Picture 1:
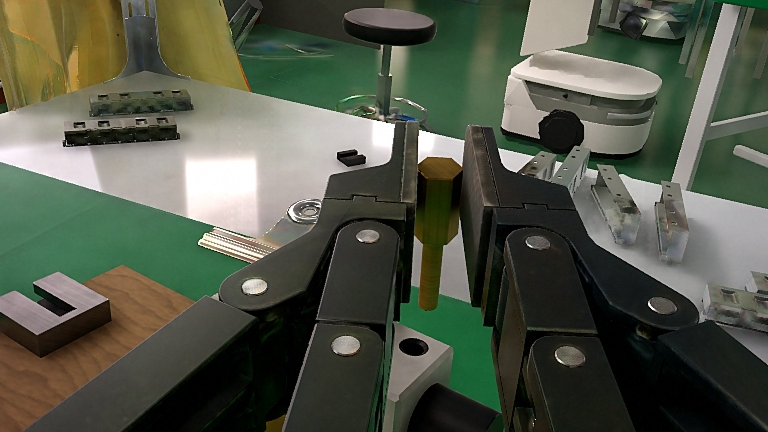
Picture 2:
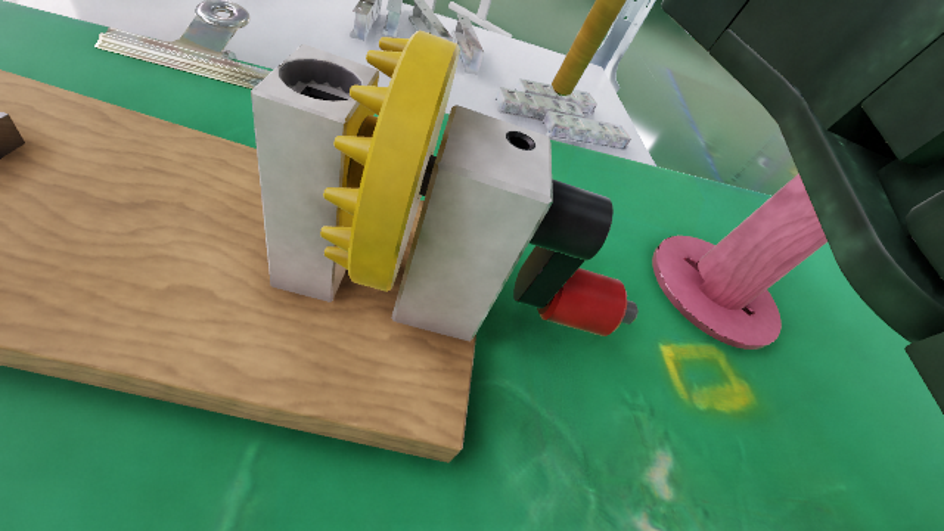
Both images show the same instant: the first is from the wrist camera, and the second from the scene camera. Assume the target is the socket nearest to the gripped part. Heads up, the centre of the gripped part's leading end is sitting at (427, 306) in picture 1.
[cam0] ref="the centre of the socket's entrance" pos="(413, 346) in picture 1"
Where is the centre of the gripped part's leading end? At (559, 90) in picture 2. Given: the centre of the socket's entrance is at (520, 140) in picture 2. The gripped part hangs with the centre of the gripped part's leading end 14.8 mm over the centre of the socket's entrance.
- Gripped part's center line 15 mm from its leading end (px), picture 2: (597, 24)
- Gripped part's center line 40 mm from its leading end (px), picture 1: (439, 171)
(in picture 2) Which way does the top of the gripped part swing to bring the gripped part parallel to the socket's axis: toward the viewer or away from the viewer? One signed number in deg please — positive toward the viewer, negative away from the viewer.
-7
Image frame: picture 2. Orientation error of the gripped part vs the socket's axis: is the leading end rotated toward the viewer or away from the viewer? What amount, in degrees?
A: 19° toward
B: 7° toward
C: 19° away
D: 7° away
D
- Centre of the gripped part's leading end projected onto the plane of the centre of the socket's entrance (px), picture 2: (533, 146)
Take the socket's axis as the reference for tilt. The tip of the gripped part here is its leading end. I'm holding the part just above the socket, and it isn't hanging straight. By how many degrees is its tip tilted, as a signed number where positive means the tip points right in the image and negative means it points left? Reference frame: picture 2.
-4°
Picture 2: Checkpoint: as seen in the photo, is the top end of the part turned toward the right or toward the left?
right
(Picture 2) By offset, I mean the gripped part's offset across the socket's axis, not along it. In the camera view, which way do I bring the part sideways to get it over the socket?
To the left
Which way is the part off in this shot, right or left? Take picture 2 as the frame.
It's off to the right.
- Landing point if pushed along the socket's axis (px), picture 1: (422, 353)
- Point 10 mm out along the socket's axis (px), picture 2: (537, 103)
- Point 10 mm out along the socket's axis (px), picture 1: (417, 315)
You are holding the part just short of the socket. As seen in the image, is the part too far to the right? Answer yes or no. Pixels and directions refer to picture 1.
Yes
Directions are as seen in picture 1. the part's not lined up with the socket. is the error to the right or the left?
to the right
